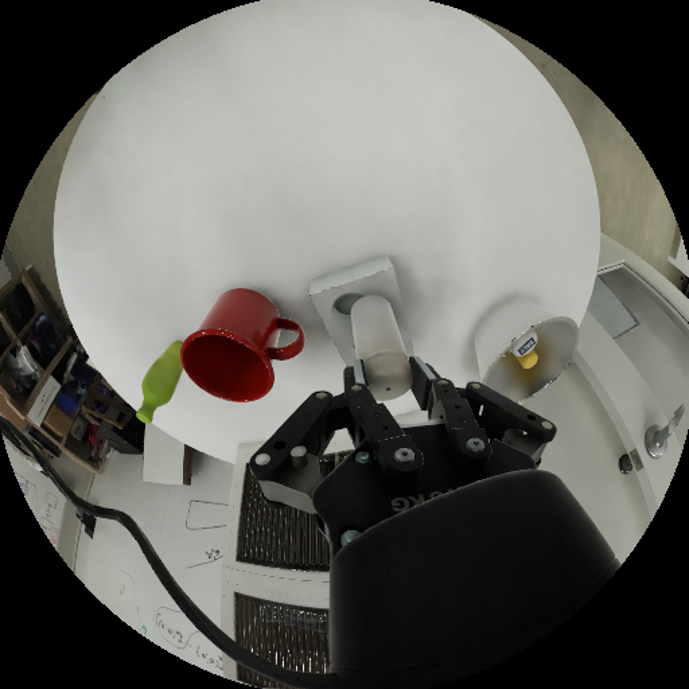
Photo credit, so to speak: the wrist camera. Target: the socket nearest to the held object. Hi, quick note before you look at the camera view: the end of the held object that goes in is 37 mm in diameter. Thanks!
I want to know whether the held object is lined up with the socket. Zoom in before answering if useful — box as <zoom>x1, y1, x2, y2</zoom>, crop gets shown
<zoom>290, 250, 450, 410</zoom>
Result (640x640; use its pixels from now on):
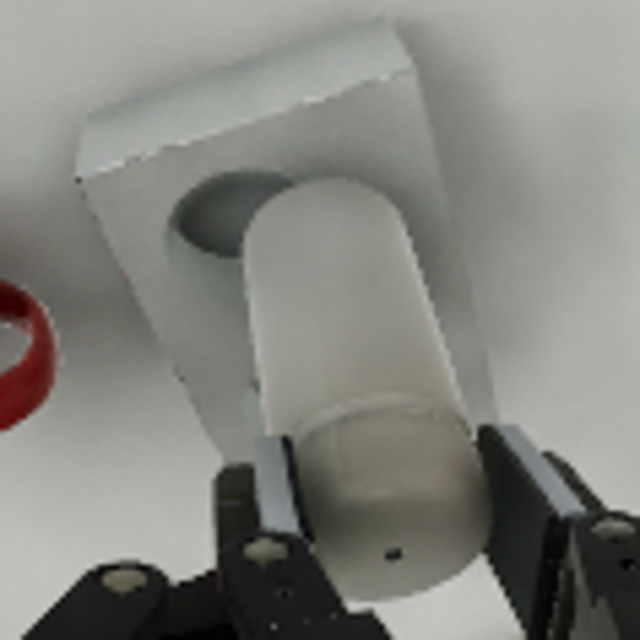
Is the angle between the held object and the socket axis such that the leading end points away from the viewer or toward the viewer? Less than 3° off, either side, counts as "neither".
toward
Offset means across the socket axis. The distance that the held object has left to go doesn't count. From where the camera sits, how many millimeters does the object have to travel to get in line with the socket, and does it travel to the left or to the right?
17 mm, to the left
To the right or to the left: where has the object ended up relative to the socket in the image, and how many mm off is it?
To the right, 17 mm
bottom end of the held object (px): (322, 240)
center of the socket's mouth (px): (247, 240)
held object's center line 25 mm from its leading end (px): (339, 313)
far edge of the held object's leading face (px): (330, 298)
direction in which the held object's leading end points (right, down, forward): [-0.06, -0.71, 0.70]
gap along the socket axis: 0.002 m
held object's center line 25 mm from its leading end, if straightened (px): (337, 306)
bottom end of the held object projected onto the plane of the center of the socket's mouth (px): (321, 236)
